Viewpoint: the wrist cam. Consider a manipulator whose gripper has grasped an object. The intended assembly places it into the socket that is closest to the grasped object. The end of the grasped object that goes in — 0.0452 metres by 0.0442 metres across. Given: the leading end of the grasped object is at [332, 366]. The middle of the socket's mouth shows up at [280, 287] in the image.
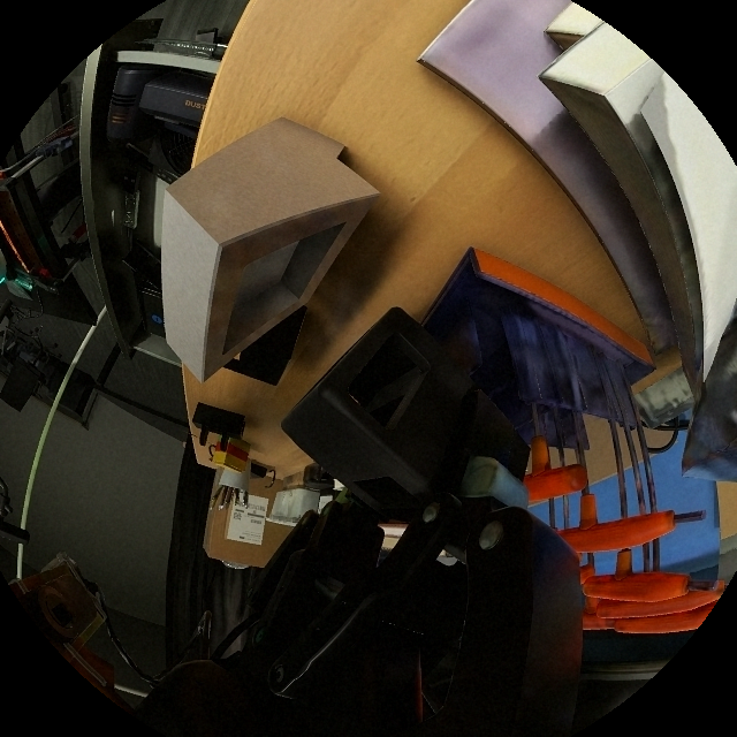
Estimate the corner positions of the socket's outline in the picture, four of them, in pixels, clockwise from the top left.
[244, 265], [347, 221], [299, 299], [221, 356]
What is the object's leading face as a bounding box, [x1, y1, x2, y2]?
[276, 302, 396, 425]
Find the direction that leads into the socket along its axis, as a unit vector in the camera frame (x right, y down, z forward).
[-0.71, -0.69, -0.10]
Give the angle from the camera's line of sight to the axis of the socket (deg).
72
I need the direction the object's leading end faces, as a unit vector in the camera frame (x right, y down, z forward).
[-0.71, -0.69, -0.11]
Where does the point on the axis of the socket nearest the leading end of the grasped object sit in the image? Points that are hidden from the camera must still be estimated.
[346, 352]
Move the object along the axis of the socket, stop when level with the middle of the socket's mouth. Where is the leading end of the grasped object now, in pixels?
[268, 303]
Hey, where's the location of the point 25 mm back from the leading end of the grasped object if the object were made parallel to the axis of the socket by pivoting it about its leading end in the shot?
[384, 416]
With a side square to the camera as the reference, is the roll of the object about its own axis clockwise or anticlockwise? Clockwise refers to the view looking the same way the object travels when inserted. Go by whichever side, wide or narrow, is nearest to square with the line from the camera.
Clockwise
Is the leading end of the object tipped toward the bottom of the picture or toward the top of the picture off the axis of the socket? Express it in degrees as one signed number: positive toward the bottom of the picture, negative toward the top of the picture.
0
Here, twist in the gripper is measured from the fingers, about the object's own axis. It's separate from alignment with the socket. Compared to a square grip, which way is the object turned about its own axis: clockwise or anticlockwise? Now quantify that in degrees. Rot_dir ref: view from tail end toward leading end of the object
1 degree anticlockwise
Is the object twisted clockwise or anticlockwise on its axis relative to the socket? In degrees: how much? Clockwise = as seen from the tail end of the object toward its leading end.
2 degrees anticlockwise
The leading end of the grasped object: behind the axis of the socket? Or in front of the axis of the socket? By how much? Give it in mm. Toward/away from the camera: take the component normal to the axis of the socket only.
2.9 mm behind
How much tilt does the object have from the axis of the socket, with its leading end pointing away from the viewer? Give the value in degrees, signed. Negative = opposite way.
-1
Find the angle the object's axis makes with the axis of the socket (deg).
1
